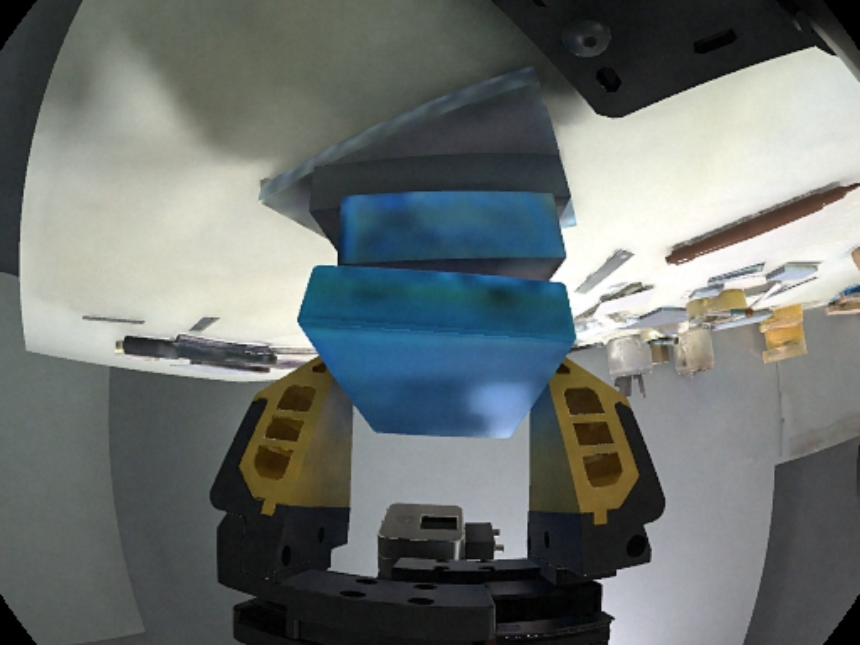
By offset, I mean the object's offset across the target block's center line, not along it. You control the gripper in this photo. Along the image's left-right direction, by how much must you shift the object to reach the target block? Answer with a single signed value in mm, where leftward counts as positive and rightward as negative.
-6.7 mm
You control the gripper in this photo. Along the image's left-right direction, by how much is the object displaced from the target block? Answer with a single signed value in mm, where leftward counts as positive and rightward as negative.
+6.7 mm
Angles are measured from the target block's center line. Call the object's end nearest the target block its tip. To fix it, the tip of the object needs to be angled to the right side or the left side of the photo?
It needs to be angled to the left side.
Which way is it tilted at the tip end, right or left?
right
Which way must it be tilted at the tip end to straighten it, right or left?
left
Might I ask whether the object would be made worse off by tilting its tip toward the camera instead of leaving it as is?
No
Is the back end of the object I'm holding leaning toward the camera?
Yes.
